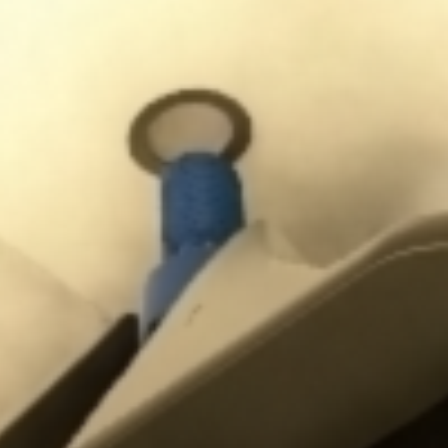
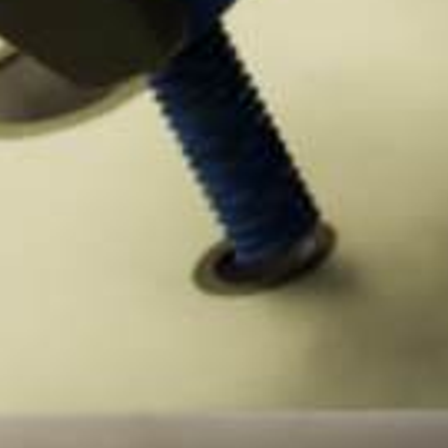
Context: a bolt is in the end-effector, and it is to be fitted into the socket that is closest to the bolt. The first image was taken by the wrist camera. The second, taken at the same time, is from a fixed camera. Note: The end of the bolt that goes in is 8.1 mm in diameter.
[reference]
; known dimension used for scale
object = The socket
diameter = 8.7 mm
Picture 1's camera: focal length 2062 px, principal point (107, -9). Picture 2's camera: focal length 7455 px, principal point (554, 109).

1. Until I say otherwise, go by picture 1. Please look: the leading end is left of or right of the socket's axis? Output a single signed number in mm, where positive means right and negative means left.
+0.2
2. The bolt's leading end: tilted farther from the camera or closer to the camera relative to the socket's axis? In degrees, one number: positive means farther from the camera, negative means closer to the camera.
+13
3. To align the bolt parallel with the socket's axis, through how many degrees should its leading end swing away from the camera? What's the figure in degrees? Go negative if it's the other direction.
-13
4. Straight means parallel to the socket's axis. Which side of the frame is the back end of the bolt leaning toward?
Left
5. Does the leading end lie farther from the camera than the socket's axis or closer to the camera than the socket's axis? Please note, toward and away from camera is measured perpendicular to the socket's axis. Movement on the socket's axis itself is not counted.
Farther
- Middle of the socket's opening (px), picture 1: (190, 136)
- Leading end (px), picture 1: (200, 184)
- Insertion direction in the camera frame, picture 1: [-0.09, -0.62, 0.77]
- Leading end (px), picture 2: (280, 240)
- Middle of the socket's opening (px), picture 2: (264, 256)
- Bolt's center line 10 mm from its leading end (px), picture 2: (227, 136)
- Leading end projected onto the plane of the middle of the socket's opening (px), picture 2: (290, 268)
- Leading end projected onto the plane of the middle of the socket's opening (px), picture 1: (196, 165)
